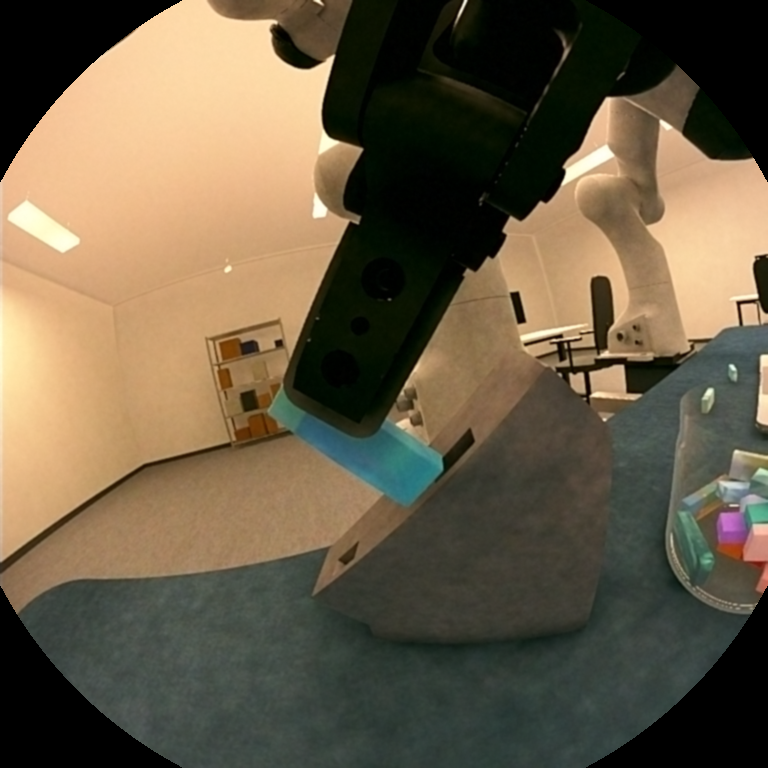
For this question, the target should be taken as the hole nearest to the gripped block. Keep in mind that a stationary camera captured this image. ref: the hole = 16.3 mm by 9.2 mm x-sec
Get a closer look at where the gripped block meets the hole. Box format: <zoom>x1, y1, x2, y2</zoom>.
<zoom>320, 410, 520, 610</zoom>
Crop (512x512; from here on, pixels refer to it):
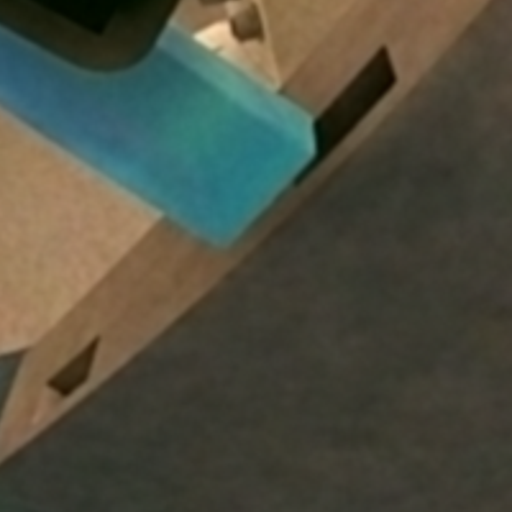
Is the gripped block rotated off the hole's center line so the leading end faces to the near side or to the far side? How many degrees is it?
0°
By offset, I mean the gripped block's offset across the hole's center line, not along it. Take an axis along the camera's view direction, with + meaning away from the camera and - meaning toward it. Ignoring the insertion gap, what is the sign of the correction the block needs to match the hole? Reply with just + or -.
+
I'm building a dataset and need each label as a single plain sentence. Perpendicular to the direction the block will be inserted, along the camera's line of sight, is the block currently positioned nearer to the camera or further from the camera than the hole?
It is positioned nearer to the camera.
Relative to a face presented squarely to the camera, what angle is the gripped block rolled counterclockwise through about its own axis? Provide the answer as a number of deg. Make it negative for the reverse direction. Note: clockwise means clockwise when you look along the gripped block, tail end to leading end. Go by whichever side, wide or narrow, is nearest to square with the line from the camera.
-28
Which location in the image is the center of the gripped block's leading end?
[269, 184]
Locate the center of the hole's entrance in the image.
[341, 116]
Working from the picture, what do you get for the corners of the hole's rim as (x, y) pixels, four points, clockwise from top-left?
[385, 42], [397, 81], [293, 190], [292, 144]
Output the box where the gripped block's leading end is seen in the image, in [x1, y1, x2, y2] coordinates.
[223, 115, 318, 252]
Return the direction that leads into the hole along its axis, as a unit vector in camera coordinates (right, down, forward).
[0.81, 0.58, 0.06]
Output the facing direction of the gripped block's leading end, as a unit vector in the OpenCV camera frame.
[0.82, 0.57, 0.05]
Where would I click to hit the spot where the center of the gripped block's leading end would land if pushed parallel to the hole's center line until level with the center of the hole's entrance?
[301, 204]
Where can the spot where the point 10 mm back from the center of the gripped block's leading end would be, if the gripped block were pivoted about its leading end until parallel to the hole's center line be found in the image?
[186, 131]
